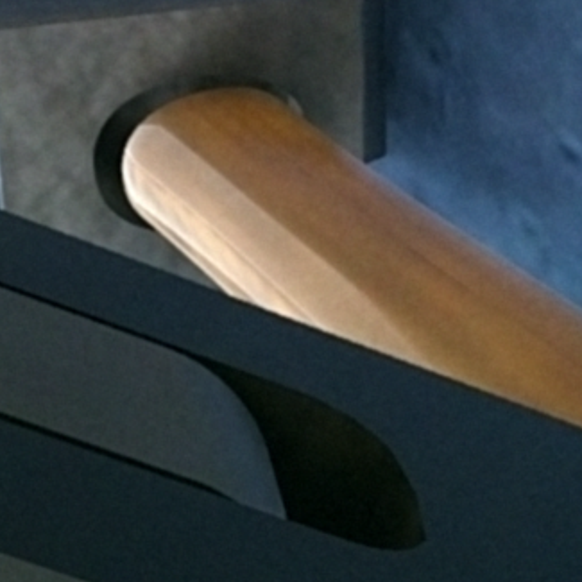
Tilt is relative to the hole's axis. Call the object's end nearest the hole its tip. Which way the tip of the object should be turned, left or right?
It should be turned to the right.
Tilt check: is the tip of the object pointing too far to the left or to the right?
left
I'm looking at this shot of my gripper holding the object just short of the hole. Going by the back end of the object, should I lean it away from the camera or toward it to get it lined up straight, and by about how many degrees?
Away from the camera, 7°
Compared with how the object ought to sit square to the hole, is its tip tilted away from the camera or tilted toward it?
Away from the camera
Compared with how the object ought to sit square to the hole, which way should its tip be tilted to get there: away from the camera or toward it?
Toward it
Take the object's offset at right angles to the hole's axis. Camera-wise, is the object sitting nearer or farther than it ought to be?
nearer
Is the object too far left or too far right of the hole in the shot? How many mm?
Right, 0.9 mm
